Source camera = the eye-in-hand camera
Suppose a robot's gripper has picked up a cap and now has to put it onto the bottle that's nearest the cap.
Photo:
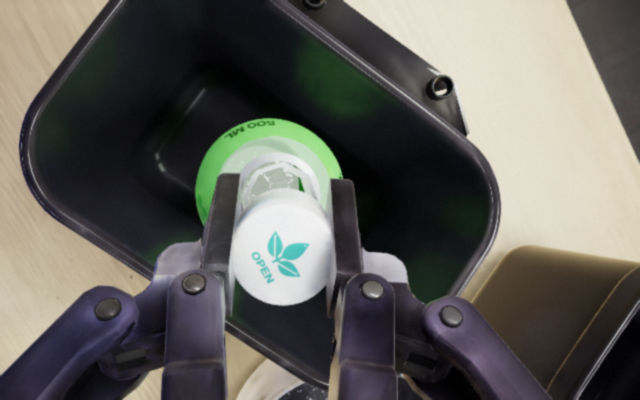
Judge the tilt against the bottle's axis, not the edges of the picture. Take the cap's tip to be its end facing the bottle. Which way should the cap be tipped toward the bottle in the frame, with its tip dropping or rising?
dropping

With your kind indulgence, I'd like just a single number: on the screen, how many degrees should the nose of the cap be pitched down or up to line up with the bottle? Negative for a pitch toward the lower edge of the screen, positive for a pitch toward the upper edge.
-10°

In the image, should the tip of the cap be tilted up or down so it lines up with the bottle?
down

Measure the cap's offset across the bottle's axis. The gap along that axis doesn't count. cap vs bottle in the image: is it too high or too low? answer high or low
low

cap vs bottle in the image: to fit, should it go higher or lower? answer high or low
high

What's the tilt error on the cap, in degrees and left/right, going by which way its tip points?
4° right

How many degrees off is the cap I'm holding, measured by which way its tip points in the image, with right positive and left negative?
4°

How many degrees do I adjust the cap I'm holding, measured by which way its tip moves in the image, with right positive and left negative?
-4°
